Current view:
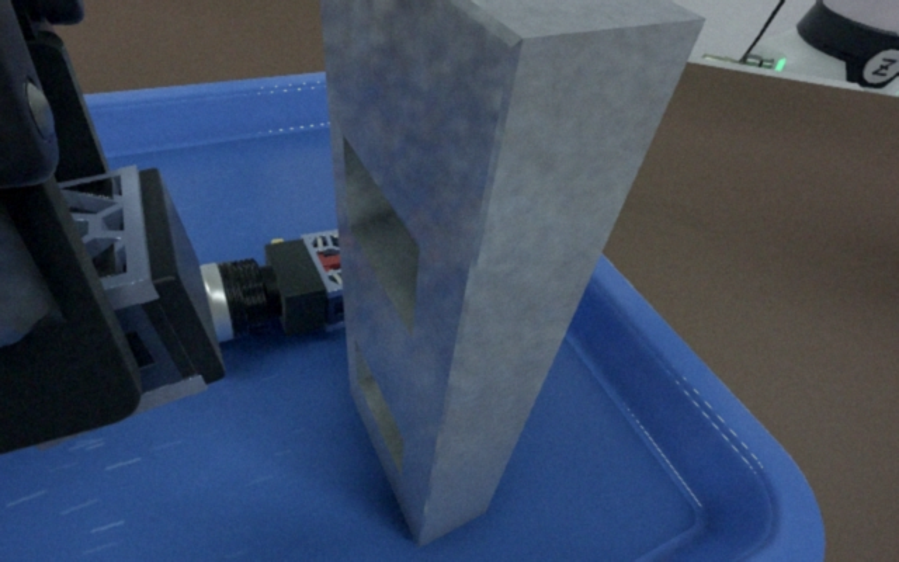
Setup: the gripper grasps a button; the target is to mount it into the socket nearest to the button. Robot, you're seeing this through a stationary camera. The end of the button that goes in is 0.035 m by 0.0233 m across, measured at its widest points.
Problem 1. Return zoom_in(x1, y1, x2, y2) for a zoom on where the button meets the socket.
zoom_in(70, 0, 560, 490)
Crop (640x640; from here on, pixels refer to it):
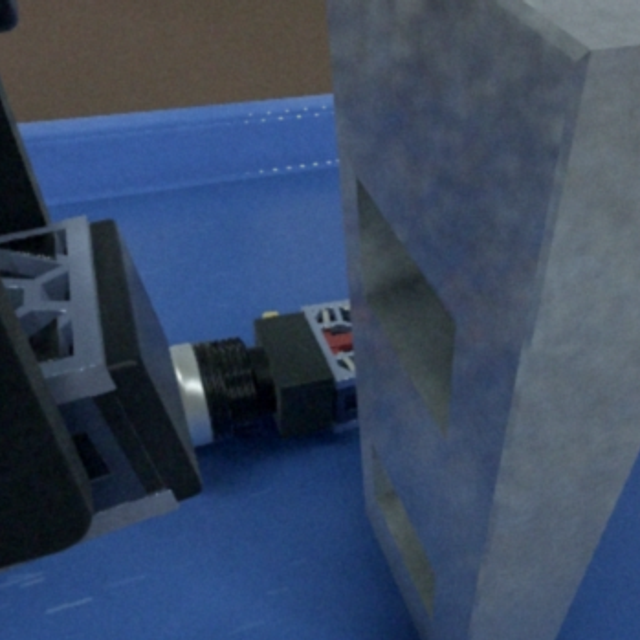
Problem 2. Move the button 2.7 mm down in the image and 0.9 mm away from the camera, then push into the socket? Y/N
No. Swing the button's rear end 2 degrees up in the image, pivoting on its leading end. Turn it 8 degrees clockwise, as seen from its rear end. Then make that move, and guide it straight in.
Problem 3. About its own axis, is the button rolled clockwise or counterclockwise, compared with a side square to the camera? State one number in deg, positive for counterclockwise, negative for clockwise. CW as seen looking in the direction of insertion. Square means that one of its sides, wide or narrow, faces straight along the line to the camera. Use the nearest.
-34
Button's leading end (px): [157, 347]
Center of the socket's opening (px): [400, 306]
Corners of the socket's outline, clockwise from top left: [355, 174], [456, 323], [446, 441], [362, 294]
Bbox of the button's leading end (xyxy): [113, 215, 206, 495]
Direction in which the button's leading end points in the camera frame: [0.88, -0.32, 0.35]
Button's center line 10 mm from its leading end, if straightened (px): [69, 369]
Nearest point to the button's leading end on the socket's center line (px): [164, 367]
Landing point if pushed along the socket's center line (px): [397, 288]
